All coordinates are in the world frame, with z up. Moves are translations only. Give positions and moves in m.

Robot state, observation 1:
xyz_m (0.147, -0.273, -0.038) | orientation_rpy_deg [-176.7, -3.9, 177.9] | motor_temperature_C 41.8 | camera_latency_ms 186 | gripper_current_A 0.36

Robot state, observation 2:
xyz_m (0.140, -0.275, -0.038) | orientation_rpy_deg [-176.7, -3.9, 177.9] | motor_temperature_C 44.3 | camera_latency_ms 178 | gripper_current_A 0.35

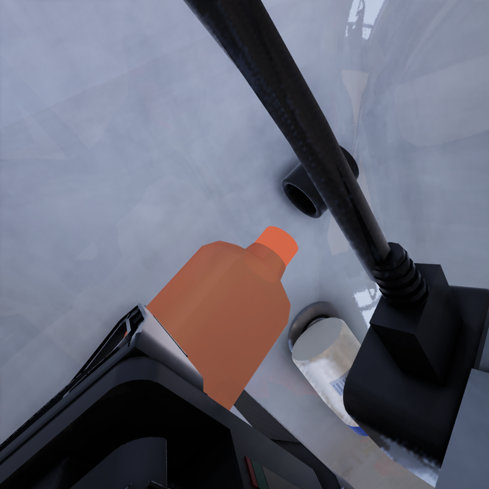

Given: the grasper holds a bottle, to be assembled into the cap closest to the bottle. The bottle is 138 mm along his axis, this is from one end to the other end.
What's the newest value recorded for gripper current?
0.35 A
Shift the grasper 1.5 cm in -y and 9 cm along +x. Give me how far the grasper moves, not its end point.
(0.090, -0.015, 0.000)
